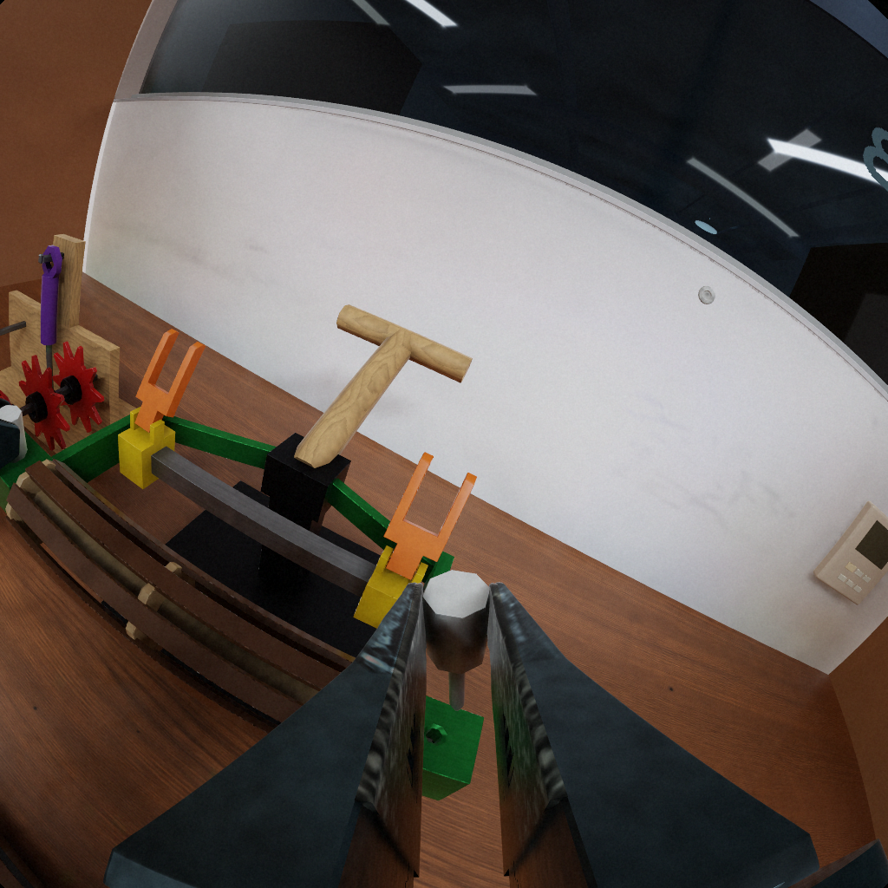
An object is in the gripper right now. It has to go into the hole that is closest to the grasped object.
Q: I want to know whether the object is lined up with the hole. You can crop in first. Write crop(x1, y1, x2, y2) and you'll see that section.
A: crop(380, 610, 540, 770)
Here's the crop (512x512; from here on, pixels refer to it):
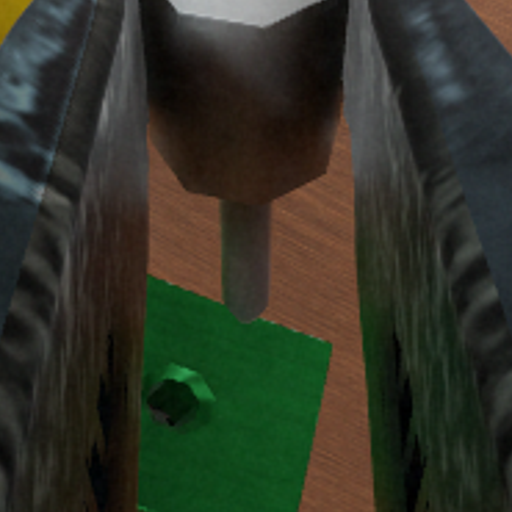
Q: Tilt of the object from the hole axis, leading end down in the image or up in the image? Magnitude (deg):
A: 3° down
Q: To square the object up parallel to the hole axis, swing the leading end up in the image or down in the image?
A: up
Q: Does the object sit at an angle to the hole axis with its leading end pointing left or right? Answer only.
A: right
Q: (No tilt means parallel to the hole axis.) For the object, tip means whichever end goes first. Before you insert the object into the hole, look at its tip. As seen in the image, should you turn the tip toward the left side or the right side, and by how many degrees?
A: The left side, 23 degrees
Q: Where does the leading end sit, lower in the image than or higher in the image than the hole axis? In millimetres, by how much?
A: 2 mm higher
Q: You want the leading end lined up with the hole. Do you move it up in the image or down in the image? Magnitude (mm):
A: 2 mm down
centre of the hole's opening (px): (177, 398)
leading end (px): (246, 316)
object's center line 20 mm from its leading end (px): (246, 210)
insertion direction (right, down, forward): [-0.37, 0.81, 0.45]
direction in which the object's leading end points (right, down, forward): [0.02, 0.89, 0.45]
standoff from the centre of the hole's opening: 19 mm
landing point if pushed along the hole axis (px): (174, 385)
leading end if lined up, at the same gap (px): (250, 331)
